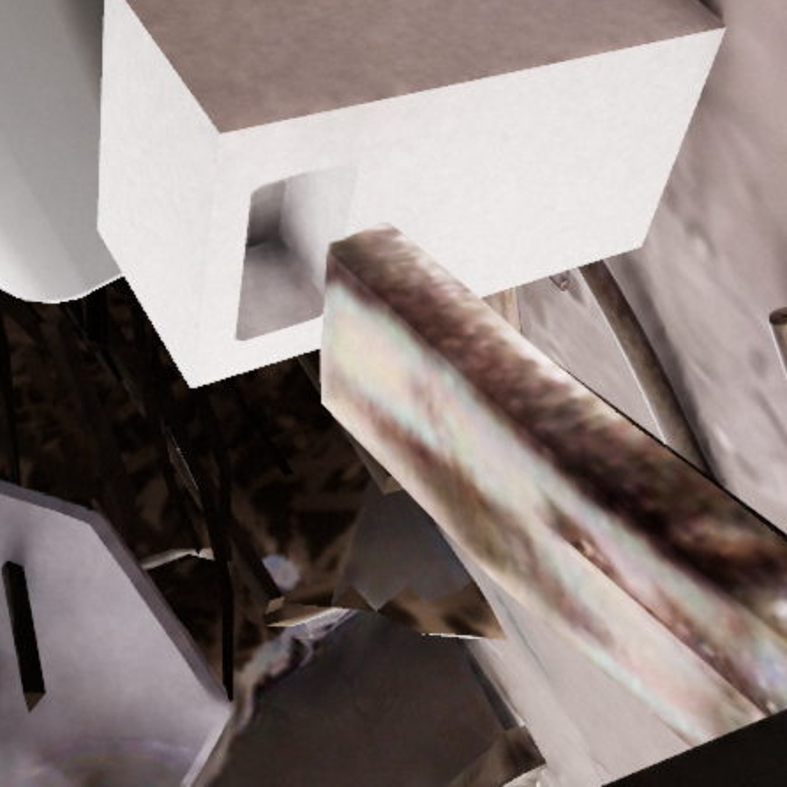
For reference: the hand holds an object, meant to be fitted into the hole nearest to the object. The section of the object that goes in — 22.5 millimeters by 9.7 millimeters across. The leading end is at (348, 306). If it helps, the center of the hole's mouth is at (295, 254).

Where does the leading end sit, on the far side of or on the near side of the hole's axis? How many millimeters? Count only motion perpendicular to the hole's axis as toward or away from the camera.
9.8 mm to the near side
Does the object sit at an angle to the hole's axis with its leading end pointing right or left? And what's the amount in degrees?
11° left
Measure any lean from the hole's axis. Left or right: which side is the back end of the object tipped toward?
Right
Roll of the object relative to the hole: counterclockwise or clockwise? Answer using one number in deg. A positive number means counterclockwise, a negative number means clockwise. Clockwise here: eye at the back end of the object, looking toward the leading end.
-1
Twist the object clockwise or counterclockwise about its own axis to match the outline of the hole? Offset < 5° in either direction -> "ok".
ok
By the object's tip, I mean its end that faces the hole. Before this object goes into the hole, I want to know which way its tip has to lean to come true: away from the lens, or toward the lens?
Toward the lens
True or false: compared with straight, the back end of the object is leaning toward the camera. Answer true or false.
true
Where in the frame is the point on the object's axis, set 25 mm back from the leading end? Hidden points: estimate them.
(499, 437)
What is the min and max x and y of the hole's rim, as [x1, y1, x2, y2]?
[231, 159, 360, 344]
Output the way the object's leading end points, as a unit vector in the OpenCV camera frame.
[-0.68, -0.50, 0.54]
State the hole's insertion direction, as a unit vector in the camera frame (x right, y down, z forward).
[-0.54, -0.64, 0.55]
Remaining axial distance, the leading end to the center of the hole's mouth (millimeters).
17.8 mm
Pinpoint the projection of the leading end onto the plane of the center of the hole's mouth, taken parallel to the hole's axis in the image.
(276, 206)
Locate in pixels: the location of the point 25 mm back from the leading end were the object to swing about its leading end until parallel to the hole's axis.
(466, 472)
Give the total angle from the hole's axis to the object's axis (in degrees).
11
